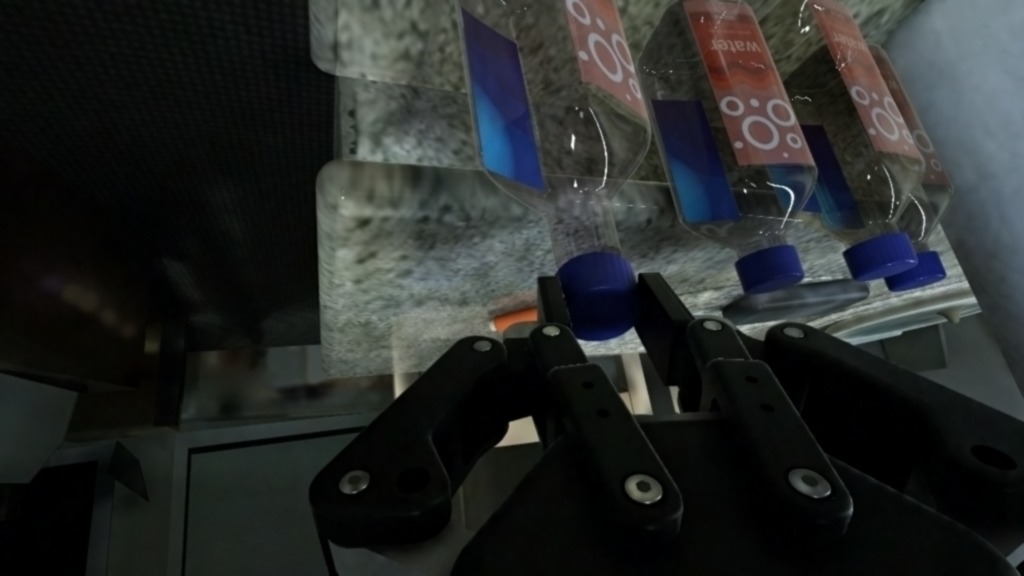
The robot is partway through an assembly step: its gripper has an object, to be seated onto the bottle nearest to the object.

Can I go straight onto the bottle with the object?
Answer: Not yet. Swing the object's rear end 28° to the far side, pivoting on its leading end. Shift the object 2.7 mm to the far side. Then guide it straight on.
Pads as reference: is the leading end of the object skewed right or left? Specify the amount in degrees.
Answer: 0°
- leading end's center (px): (593, 283)
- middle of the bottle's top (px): (588, 259)
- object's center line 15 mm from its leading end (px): (599, 312)
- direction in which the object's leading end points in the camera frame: [-0.03, -0.70, 0.72]
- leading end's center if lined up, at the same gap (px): (593, 285)
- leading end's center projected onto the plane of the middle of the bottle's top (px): (587, 257)
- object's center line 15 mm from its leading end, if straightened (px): (601, 321)
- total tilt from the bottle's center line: 28°
